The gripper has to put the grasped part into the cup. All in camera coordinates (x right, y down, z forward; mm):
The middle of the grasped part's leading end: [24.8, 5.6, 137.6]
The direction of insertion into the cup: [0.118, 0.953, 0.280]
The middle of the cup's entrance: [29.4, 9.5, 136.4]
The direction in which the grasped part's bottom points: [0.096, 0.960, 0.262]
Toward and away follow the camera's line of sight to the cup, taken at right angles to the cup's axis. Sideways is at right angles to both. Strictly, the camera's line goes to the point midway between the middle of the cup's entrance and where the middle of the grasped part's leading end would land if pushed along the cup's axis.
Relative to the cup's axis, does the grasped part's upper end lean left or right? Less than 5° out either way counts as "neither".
neither
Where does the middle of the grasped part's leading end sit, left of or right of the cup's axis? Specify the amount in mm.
Left, 4.5 mm
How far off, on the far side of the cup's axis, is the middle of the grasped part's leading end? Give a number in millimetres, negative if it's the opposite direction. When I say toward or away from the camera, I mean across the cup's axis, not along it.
1.5
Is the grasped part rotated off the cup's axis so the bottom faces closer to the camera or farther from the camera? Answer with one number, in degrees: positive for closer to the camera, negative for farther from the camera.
1.3
